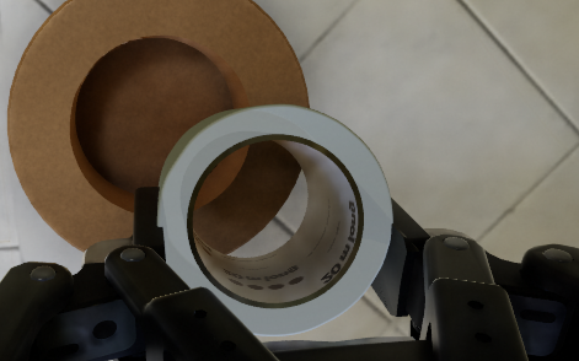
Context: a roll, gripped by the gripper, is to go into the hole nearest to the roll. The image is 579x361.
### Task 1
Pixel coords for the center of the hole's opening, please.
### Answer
(161, 129)
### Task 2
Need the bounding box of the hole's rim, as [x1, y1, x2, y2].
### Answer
[70, 35, 251, 216]
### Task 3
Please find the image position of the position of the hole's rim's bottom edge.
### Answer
(161, 217)
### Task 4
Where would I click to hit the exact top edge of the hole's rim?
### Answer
(161, 34)
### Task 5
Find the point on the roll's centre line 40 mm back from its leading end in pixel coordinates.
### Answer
(269, 218)
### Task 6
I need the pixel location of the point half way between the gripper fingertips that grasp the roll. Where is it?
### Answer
(251, 209)
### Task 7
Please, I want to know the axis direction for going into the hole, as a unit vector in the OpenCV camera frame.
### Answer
[-0.08, -0.22, 0.97]
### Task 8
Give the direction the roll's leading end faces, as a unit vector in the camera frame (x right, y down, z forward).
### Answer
[0.00, -0.11, 0.99]
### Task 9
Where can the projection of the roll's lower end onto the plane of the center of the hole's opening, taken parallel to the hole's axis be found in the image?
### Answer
(242, 193)
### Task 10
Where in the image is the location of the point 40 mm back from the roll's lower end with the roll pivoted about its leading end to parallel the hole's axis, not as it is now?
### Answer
(281, 235)
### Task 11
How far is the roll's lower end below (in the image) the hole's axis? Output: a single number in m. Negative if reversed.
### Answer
+0.0215
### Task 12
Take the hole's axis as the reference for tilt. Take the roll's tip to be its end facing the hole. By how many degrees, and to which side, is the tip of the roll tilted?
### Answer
5° to the right
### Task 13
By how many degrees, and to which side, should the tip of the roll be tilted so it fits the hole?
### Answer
5° to the left
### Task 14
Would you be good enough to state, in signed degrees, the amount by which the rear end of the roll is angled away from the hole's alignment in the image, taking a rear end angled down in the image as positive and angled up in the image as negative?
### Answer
-7°
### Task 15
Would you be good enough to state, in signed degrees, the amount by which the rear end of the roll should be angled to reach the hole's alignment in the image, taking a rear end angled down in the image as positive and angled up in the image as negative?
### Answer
+7°
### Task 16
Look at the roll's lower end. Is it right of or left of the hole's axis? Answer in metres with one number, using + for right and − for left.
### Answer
+0.0267
